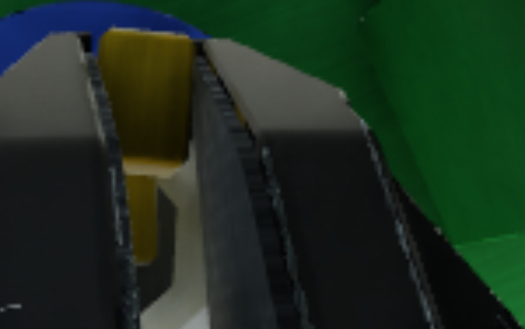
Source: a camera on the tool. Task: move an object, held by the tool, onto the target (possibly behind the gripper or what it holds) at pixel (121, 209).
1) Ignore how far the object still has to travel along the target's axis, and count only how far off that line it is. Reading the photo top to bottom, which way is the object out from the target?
Toward the top

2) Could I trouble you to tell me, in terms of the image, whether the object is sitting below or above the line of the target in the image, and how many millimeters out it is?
Above, 6 mm

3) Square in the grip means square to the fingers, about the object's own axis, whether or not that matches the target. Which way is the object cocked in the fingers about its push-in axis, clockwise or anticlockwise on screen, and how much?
clockwise, 7°

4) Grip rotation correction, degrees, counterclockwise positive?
+7°

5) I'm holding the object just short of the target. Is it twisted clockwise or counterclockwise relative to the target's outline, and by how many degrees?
Clockwise, 6 degrees.

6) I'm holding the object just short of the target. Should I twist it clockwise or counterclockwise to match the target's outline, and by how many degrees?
Counterclockwise, 6 degrees.

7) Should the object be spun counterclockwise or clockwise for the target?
Counterclockwise
